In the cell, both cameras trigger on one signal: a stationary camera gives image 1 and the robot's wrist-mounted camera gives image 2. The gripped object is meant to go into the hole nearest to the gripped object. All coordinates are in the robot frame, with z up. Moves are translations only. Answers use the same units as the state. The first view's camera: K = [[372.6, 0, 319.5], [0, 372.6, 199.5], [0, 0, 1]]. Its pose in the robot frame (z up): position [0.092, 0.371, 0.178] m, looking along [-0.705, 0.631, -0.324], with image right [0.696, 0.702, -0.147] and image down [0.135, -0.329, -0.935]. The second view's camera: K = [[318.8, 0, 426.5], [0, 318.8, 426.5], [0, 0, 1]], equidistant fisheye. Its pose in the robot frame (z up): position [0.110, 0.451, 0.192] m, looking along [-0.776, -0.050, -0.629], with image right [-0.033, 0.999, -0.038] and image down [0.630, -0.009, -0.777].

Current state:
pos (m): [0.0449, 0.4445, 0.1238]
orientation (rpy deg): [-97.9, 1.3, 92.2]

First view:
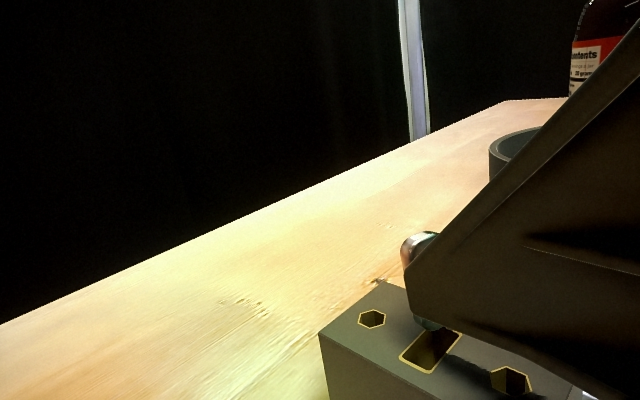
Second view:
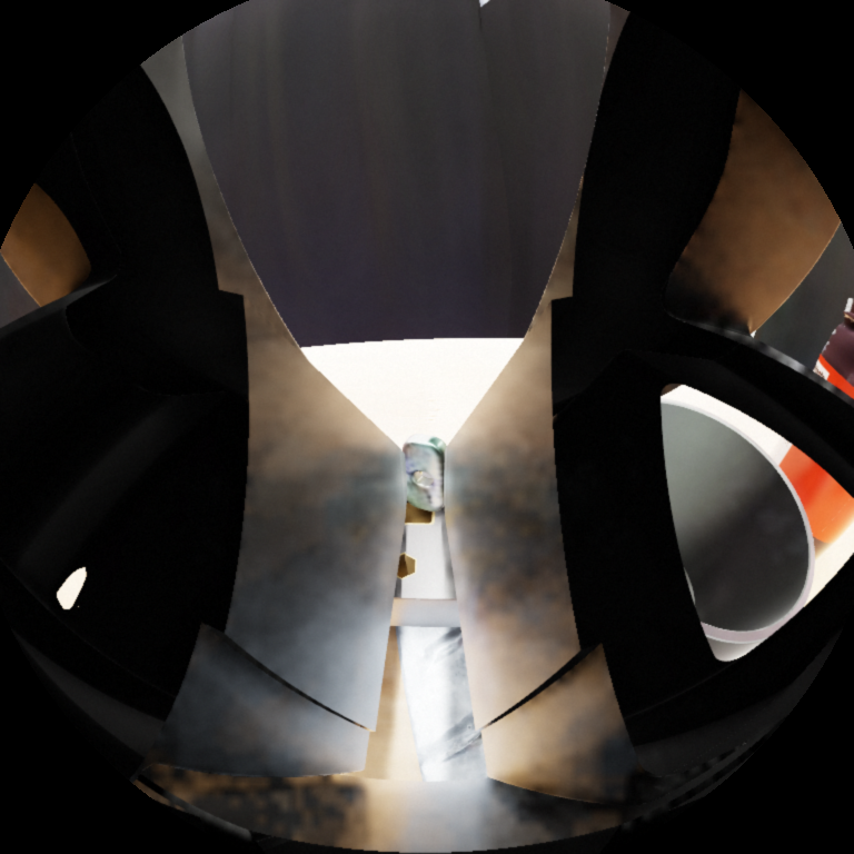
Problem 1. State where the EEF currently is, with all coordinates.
[0.0449, 0.4445, 0.1238]

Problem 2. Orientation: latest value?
[-97.9, 1.3, 92.2]

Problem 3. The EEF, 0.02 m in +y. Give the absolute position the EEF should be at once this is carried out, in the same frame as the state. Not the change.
[0.0449, 0.4645, 0.1238]

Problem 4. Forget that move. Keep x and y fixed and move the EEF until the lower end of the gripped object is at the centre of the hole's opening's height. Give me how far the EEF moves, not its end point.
[0.0000, 0.0000, -0.0021]
